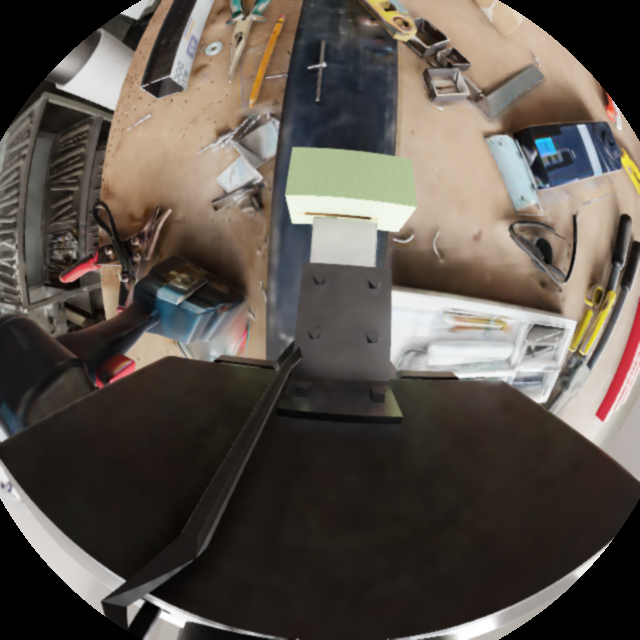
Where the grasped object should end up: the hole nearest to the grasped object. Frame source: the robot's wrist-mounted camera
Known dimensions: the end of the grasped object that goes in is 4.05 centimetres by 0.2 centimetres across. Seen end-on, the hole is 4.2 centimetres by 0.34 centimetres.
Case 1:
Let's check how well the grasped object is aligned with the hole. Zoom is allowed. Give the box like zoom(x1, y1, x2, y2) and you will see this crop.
zoom(280, 170, 440, 330)
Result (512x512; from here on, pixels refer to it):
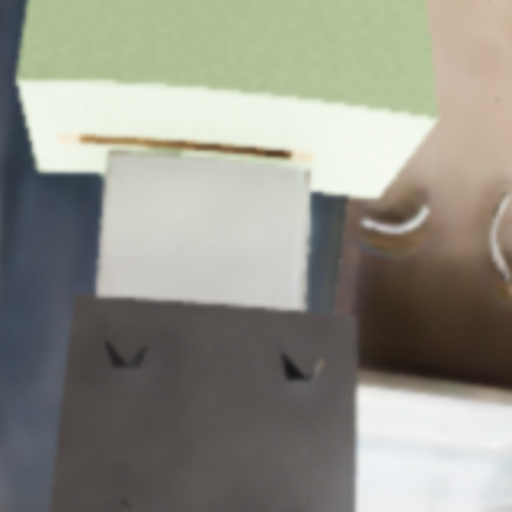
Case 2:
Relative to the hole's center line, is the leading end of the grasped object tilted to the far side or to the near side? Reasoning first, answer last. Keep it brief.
Leading end at (209, 155)
20 mm back along its center line: (204, 253)
If it were straight, that would be at (205, 248)
The difference has a component of 6.0 px to the far side
At about 1.76 px/mm, that's 6.0 / 1.76 = 3.4 mm
Its back end leans asin(3.4 / 20) = 10° that way, so its leading end points to the near side
So: Near side
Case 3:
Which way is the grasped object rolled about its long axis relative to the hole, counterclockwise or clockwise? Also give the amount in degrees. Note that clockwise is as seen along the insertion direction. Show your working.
Across its leading end, its midline runs from (107, 150) to (310, 163)
Matched to the hole, that would run from (107, 148) to (309, 164)
So it's rolled about 3° counterclockwise
So: 3° counterclockwise
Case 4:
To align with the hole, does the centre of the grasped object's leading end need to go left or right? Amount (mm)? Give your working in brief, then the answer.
Leading end at (209, 155), hole at (186, 145)
Gap along the axis ≈ 1.1 mm
Pushed straight in, it lands at (209, 150)
Its miss has a component of 23.6 px right
Scale that way ≈ 5.1 px/mm
Offset = 23.6 / 5.1 = 4.6 mm
So: 4.6 mm left
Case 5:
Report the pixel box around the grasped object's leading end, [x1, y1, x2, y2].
[107, 148, 311, 165]
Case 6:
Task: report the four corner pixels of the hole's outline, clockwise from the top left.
(78, 134), (293, 151), (290, 159), (79, 142)
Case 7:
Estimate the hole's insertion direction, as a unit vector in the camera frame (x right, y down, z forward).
[0.07, -1.00, 0.06]
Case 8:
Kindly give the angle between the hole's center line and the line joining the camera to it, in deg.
63
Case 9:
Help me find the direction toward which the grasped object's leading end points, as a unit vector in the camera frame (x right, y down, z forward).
[0.06, -0.99, -0.11]
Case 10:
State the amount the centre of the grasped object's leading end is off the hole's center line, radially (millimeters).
4.9
